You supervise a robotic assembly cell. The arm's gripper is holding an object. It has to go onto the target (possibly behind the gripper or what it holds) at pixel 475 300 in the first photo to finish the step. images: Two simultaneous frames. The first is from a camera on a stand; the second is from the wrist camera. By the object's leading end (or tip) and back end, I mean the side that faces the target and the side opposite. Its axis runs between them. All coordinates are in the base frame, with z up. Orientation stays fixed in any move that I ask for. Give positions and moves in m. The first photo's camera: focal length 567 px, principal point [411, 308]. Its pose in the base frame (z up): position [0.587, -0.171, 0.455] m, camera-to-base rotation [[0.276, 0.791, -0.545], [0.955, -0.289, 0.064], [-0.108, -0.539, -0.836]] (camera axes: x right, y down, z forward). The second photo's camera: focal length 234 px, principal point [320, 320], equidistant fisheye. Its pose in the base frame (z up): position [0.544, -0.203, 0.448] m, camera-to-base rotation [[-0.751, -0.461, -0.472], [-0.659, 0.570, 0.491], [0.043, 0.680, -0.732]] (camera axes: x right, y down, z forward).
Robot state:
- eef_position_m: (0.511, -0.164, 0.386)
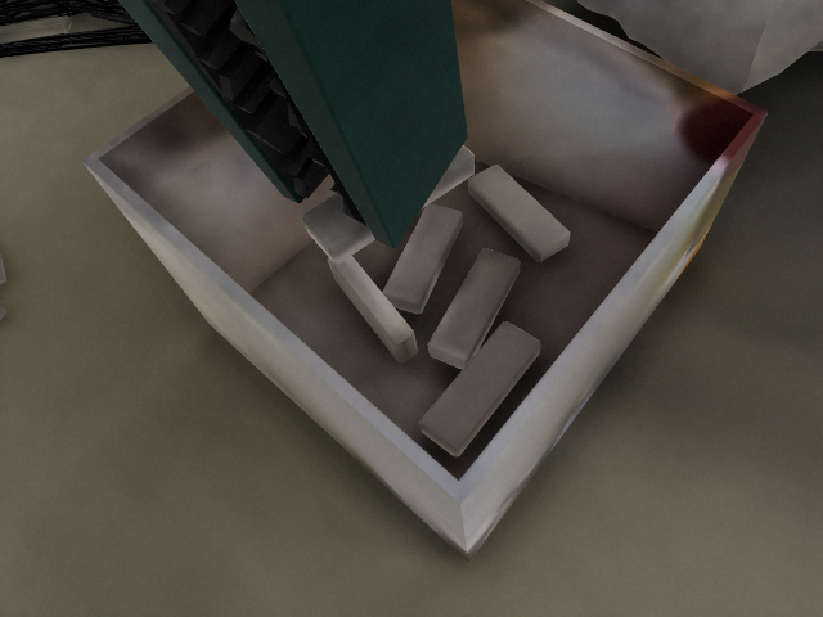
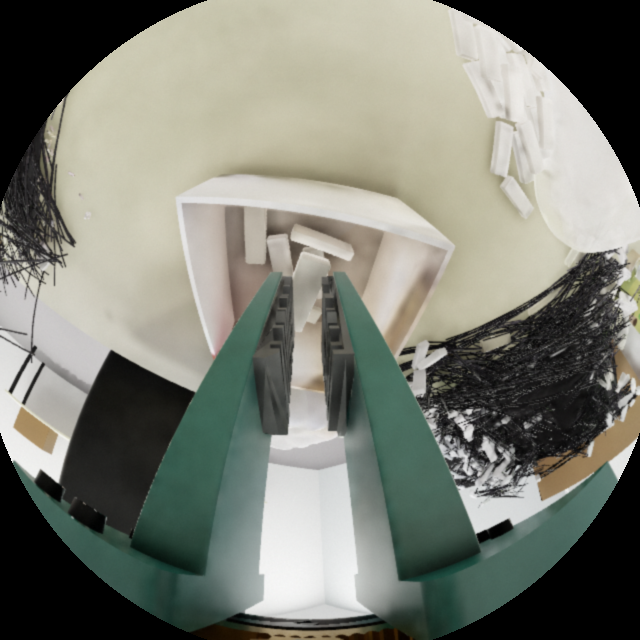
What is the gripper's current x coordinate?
0.511 m
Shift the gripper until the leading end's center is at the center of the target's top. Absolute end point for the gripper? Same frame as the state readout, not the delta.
(0.514, -0.149, 0.349)
